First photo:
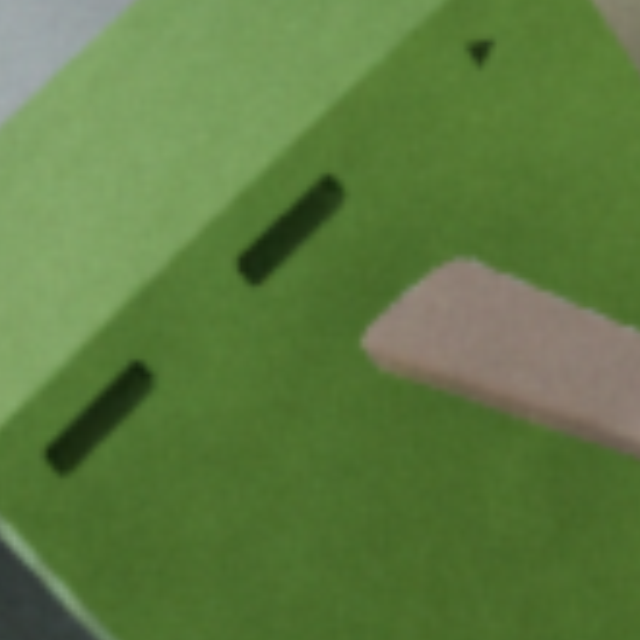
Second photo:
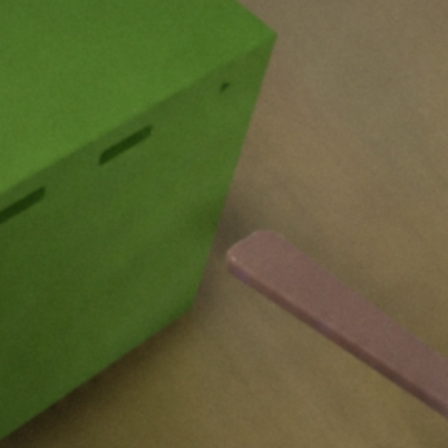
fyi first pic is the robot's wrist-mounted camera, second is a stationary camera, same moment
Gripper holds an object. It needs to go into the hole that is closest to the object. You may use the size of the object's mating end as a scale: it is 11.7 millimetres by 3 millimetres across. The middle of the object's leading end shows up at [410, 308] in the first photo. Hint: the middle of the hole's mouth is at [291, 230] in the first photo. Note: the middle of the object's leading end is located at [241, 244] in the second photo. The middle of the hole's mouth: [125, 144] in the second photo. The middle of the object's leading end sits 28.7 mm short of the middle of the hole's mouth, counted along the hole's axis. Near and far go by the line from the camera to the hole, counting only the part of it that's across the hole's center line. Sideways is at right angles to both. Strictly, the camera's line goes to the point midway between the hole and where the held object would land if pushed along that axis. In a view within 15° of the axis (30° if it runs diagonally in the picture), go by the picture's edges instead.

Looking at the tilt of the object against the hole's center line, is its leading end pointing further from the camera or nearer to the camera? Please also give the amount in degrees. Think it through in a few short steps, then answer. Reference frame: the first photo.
If it were straight, the object would be seen about 33° from end-on
It's seen about 28° from end-on
Its back end leans 33 - 28 = 5° nearer to the camera, so its leading end points further from the camera
=> 5° further

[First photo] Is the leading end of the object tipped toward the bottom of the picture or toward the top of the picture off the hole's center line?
Down

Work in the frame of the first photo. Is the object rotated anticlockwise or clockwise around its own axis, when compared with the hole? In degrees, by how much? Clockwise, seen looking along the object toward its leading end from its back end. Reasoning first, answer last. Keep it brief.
Across its leading end, its midline runs from [361, 349] to [458, 267]
Matched to the hole, that would run from [364, 353] to [454, 262]
So it's rolled about 5° clockwise
=> 5° clockwise

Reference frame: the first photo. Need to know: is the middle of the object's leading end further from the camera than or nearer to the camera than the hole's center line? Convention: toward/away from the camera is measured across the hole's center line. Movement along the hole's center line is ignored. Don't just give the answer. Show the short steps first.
The first photo: leading end at [410, 308], hole at [291, 230]
The second photo: leading end at [241, 244], hole at [125, 144]
Let g be the gap along the axis, d the offset away from the first photo's camera, and s the offset downward in the first photo
s ≈ 0.7 mm
In the first photo it looks 11.7 mm out along the axis: 0.51 g + 0.86 d = 11.7
In the second photo it looks 24.7 mm out along the axis: 0.91 g + 0.4 d - 0.13 s = 24.7
Solving: g = 28.8 mm, d = -3.5 mm
=> Nearer
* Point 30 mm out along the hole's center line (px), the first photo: [450, 321]
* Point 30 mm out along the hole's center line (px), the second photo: [250, 255]
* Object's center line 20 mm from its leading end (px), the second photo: [336, 311]
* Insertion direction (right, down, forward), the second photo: [-0.71, -0.63, 0.32]
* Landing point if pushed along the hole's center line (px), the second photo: [120, 137]
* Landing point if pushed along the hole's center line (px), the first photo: [261, 221]
